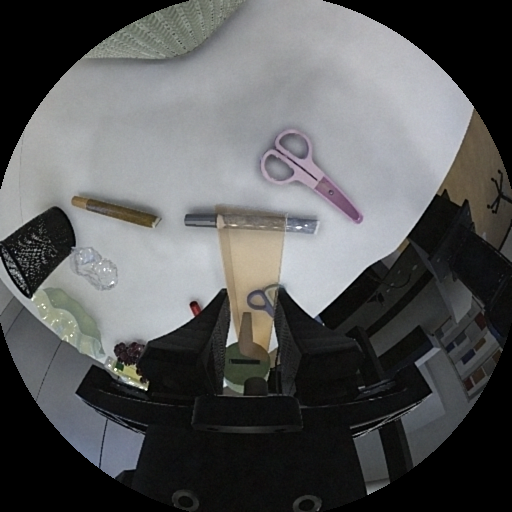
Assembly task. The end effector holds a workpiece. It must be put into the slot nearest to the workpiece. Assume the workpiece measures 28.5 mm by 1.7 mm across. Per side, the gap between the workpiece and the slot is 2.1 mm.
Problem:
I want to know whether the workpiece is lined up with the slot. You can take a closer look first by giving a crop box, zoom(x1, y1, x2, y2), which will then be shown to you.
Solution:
zoom(170, 270, 290, 390)
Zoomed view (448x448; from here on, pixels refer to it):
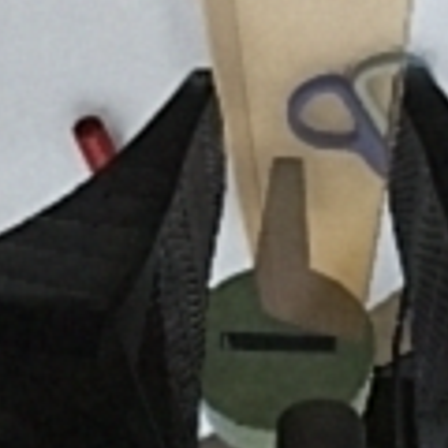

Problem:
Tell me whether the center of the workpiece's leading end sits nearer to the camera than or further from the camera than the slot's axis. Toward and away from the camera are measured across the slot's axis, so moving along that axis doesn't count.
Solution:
Nearer

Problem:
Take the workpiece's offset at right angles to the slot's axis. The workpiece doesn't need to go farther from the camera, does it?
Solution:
Yes, it does.

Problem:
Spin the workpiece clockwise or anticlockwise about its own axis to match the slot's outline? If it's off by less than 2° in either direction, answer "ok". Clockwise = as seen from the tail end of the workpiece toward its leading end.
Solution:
Anticlockwise

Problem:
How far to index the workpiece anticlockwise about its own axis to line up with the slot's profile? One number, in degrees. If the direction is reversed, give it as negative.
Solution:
18

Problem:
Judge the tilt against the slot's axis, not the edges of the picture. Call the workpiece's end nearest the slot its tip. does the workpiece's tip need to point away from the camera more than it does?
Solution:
no

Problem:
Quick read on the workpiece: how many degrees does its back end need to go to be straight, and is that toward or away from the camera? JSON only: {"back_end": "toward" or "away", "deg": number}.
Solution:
{"back_end": "away", "deg": 7}

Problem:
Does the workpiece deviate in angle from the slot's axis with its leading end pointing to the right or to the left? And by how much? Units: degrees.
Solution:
1° right

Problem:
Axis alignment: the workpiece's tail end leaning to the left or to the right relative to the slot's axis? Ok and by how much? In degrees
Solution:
1° left

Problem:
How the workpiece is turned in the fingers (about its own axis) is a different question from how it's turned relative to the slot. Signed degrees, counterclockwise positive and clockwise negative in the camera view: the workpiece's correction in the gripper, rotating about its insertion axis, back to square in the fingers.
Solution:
19°

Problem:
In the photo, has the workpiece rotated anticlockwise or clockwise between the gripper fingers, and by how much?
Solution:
It has rotated 19° clockwise between the fingers.
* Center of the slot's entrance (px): (278, 342)
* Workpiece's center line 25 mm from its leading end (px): (310, 296)
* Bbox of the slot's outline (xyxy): [224, 332, 331, 352]
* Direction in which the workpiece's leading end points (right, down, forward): [0.00, 0.76, 0.64]
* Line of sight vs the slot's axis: 24°

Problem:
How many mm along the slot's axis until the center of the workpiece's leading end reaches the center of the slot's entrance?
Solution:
Can't tell exactly at this size: roughly 13 to 36 mm. A closer look would settle it.
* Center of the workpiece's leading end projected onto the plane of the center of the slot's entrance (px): (311, 353)
